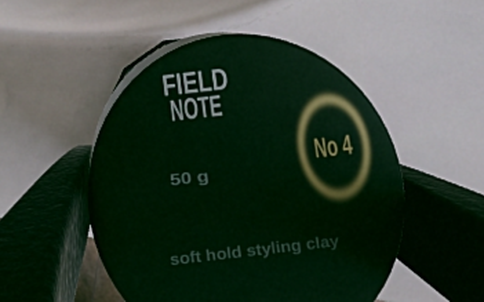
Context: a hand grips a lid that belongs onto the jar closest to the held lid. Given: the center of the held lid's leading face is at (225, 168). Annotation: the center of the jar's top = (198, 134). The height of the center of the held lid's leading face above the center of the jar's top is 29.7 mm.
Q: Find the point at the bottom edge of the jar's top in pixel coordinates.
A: (203, 243)
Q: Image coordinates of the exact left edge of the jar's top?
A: (101, 133)
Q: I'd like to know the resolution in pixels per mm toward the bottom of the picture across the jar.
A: 3.2
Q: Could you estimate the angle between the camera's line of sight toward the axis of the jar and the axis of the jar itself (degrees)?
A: 6
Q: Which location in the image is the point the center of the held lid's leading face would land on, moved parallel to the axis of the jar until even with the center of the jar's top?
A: (214, 154)
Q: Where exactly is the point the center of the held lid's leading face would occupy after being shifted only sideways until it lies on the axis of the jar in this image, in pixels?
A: (205, 143)
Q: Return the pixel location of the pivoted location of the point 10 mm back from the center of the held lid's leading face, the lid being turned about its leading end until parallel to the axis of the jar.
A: (230, 175)
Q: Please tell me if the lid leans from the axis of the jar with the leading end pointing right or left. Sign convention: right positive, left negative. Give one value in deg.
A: -7
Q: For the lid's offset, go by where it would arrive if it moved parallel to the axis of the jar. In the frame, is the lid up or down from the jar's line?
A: It's down from the line in the frame.
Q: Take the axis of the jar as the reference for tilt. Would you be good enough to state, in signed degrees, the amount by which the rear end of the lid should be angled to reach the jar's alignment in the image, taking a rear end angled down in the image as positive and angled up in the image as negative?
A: -8°
